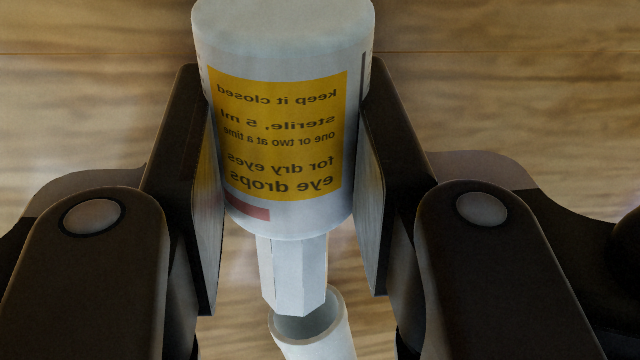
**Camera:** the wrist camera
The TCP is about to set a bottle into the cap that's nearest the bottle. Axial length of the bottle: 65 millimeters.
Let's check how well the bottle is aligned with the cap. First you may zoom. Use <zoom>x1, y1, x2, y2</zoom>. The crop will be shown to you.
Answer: <zoom>140, 60, 440, 360</zoom>
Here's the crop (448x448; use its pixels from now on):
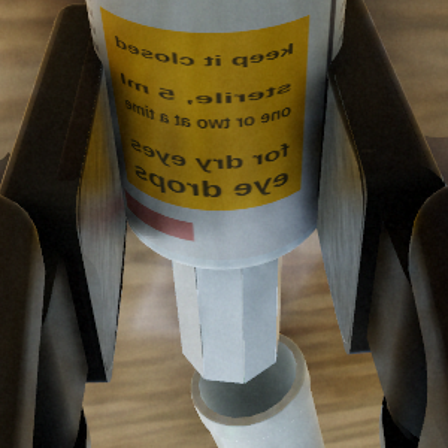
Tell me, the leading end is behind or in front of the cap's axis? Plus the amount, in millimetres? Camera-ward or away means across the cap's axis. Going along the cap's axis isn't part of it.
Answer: 2.9 mm in front
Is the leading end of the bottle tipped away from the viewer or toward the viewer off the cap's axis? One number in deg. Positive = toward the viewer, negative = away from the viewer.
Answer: -9
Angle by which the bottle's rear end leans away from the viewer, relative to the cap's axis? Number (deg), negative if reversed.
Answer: -9
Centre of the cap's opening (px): (247, 374)
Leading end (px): (231, 341)
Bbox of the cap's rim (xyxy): [199, 335, 296, 417]
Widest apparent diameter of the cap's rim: 101 px
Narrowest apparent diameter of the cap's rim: 76 px
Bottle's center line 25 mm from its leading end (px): (227, 223)
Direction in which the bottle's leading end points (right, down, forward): [-0.01, 0.76, 0.65]
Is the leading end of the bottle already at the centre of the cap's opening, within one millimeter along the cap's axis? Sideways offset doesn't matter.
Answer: No
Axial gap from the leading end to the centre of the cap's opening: 11.3 mm
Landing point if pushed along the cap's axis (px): (249, 388)
